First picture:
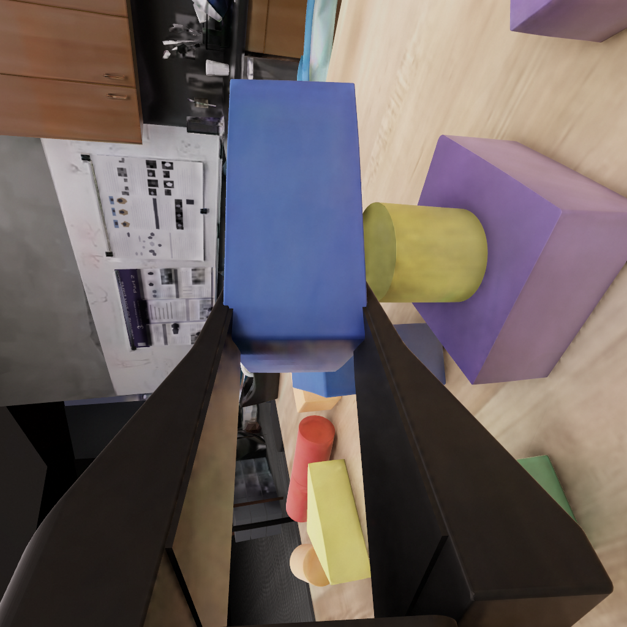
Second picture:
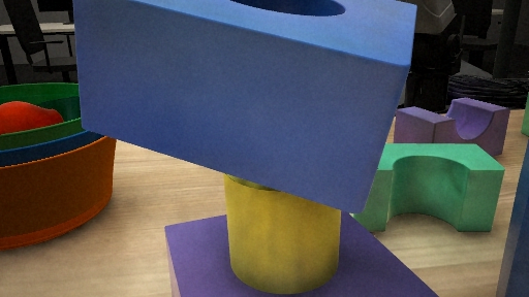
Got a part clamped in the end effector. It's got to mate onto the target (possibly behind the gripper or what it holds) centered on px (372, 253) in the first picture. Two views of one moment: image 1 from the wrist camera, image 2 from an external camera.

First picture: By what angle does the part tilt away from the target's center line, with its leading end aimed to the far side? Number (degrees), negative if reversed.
-13

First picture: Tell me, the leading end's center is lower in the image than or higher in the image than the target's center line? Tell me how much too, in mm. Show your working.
Leading end at x=344, y=252, target at x=372, y=253
Gap along the axis ≈ 15.1 mm
Pushed straight on, it lands at x=382, y=252
Its miss has a component of 0.3 px toward the top of the picture
Scale that way ≈ 2.68 px/mm
Offset = 0.3 / 2.68 = 0.1 mm
Answer: 0.1 mm higher

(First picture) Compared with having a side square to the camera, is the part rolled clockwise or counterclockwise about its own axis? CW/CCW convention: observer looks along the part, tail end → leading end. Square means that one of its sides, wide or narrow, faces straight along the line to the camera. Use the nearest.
counterclockwise

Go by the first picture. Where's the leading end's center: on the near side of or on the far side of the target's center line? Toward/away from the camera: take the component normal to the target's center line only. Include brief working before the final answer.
The first picture: leading end at x=344, y=252, target at x=372, y=253
The second picture: leading end at x=260, y=113, target at x=282, y=163
Let g be the gap along the axis, d the offset away from the first picture's camera, and s the offset downward in the first picture
s ≈ -0.1 mm
In the first picture it looks 10.0 mm out along the axis: 0.91 g + 0.42 d = 10.0
In the second picture it looks -7.1 mm across the axis (right is positive): 0.79 d + 0.62 s = -7.1
Solving: g = 15.1 mm, d = -8.9 mm
Answer: near side

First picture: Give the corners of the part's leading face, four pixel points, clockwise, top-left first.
x=355, y=78, x=371, y=340, x=336, y=373, x=329, y=206

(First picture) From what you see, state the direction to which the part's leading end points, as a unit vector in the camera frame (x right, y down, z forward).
[1.00, -0.01, 0.07]

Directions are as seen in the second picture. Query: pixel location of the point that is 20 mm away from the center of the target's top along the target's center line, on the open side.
x=282, y=102

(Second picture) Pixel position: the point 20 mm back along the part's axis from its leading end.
x=270, y=52

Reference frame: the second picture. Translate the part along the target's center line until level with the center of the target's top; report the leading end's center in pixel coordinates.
x=261, y=156
